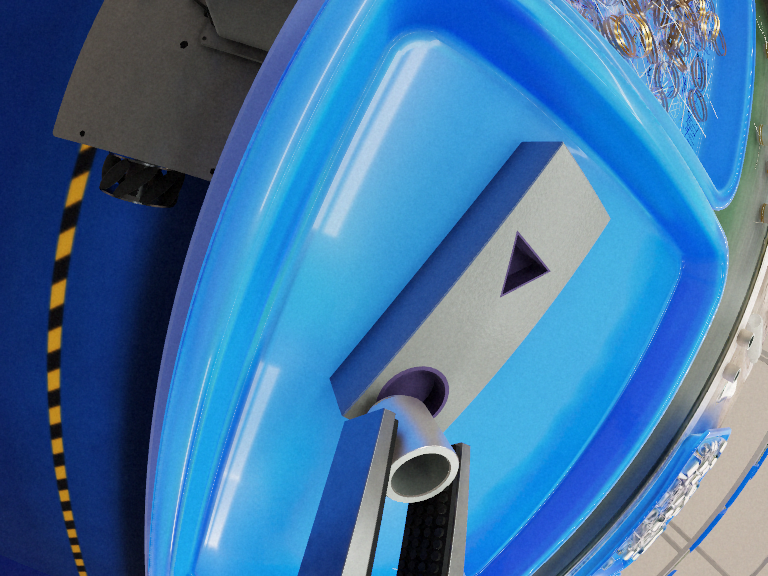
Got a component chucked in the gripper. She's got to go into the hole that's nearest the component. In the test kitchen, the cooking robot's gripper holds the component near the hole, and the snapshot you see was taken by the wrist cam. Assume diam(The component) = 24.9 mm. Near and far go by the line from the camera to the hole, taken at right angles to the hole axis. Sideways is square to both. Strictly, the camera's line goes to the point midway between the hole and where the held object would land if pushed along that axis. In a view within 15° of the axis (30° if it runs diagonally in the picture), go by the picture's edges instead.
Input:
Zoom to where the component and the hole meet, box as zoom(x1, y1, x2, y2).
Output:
zoom(310, 280, 530, 500)
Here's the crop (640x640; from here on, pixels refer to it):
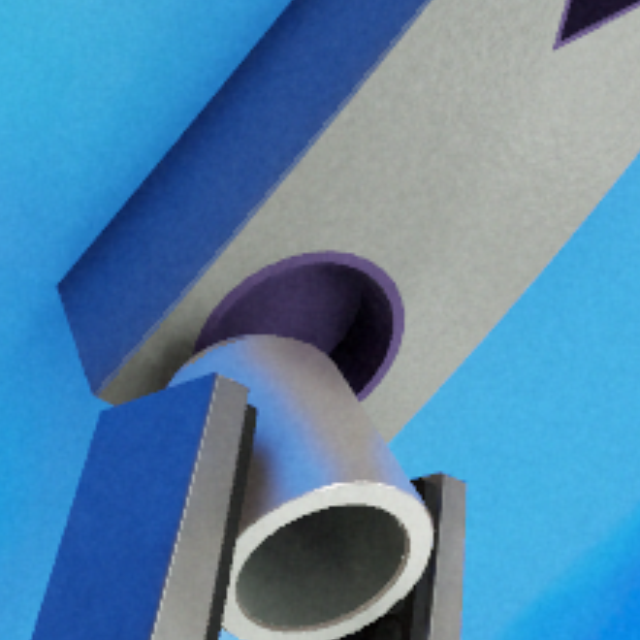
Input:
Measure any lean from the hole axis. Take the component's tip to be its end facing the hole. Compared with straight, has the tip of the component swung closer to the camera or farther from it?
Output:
farther
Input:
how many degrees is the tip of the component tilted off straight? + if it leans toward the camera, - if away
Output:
-3°
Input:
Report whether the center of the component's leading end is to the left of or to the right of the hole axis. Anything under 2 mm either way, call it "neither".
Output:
left
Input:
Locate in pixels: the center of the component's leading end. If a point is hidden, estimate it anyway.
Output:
[242, 402]
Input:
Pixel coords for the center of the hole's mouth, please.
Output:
[301, 349]
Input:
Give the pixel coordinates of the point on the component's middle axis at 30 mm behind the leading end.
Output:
[321, 565]
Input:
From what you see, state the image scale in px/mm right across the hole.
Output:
7.8
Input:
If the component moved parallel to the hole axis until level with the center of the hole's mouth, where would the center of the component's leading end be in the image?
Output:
[232, 384]
